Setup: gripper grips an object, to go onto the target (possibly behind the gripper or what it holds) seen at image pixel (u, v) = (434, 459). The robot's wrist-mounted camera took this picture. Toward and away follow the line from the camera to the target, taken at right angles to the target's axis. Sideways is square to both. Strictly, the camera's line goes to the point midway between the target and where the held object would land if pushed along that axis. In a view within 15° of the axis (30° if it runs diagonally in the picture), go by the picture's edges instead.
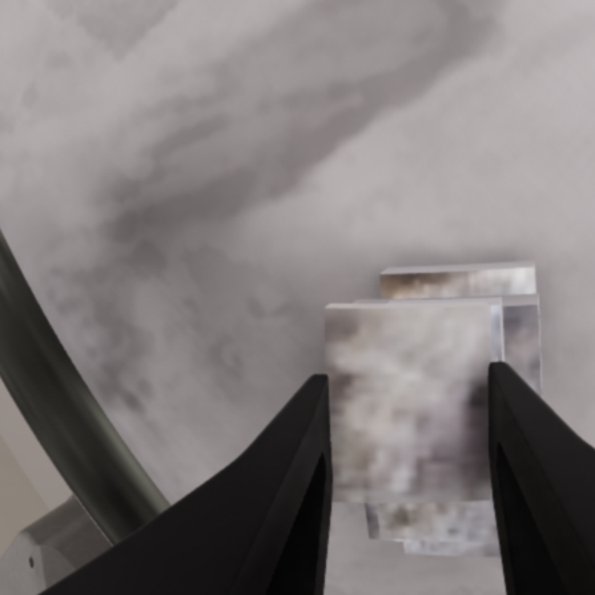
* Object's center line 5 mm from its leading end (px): (408, 405)
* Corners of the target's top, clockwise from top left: (360, 362), (496, 362), (502, 543), (379, 537)
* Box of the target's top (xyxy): [360, 362, 502, 543]
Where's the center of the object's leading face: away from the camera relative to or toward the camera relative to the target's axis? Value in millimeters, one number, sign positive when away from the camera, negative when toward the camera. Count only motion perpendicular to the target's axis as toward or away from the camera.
-26.2
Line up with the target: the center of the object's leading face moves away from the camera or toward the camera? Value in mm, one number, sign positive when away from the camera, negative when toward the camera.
+26.2
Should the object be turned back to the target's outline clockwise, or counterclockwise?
counterclockwise
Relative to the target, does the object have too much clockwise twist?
Yes.
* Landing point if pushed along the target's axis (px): (433, 355)
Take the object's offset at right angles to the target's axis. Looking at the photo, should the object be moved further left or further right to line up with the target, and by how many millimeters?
Further right, 10.6 mm
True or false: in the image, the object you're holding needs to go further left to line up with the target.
False
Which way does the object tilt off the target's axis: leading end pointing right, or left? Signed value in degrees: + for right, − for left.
-8
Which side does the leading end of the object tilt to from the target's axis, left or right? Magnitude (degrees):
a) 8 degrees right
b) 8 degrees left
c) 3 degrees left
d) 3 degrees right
b
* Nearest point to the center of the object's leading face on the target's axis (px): (411, 515)
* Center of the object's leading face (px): (408, 398)
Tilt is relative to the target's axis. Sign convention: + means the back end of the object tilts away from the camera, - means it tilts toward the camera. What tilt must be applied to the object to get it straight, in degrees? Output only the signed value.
+13
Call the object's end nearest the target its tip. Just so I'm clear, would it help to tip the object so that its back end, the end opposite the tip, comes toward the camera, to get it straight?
No
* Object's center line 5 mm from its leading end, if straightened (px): (403, 408)
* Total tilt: 15 degrees
